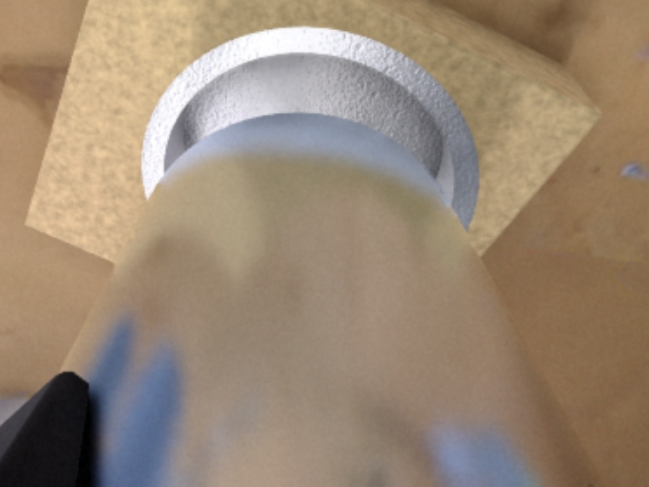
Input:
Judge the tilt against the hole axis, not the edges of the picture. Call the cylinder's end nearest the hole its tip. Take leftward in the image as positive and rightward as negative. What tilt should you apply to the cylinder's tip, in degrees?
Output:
-4°
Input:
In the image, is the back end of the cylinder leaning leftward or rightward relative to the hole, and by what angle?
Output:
Rightward, 4°
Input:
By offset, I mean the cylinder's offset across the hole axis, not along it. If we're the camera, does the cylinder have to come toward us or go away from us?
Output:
toward us
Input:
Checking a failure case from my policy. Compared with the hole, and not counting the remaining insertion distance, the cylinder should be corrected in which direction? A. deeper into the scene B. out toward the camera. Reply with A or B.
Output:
B
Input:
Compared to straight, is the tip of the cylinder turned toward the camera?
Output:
No
